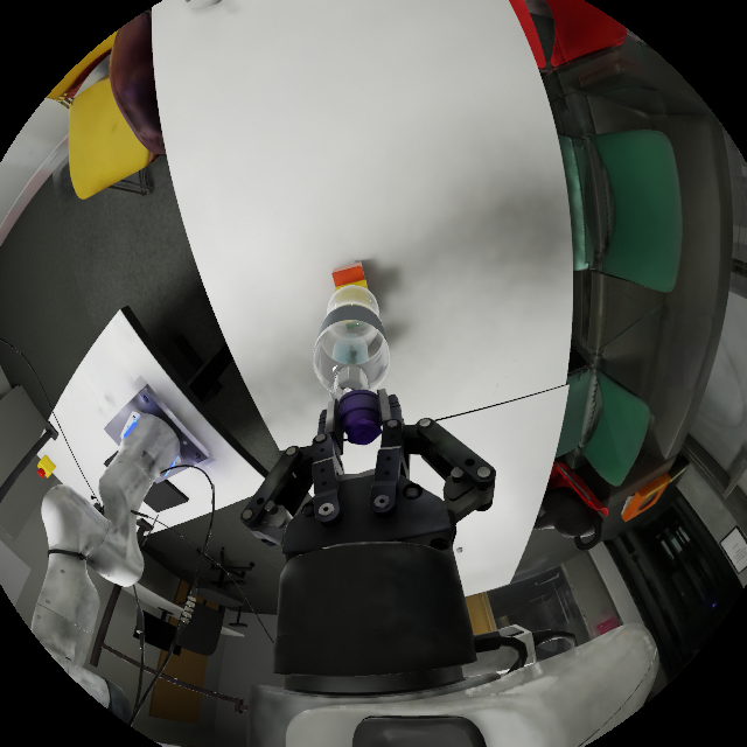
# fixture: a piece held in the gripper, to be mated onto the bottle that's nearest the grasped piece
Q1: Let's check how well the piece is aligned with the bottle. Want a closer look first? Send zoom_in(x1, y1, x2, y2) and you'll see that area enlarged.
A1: zoom_in(300, 340, 420, 460)
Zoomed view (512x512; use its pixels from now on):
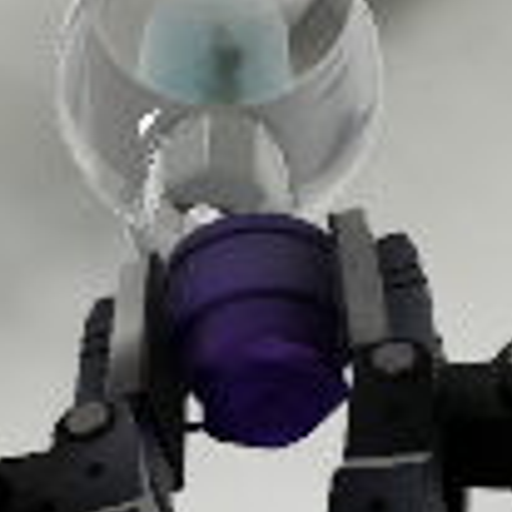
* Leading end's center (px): [255, 278]
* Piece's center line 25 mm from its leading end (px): [266, 392]
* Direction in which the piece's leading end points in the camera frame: [-0.10, -0.64, 0.76]
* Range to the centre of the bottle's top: 22.6 cm
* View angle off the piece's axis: 46.2 degrees
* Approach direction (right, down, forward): [-0.05, -0.48, 0.87]
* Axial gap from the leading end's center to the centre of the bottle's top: 13.1 mm
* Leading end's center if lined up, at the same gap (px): [215, 270]
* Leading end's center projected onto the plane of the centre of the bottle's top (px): [254, 236]
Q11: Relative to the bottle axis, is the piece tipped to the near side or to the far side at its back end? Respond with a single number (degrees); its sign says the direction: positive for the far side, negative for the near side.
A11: 11.2
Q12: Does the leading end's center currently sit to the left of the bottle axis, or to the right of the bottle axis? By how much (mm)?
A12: Right, 6.9 mm
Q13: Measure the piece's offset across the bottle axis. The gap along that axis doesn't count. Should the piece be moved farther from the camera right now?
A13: No
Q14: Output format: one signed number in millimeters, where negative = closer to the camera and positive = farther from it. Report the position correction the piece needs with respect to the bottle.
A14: -1.6
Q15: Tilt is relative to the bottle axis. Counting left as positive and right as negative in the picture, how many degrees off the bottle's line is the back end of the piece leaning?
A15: -3.1°
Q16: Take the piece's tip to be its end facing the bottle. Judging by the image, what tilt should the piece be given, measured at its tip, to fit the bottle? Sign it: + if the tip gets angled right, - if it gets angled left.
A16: 3.1°
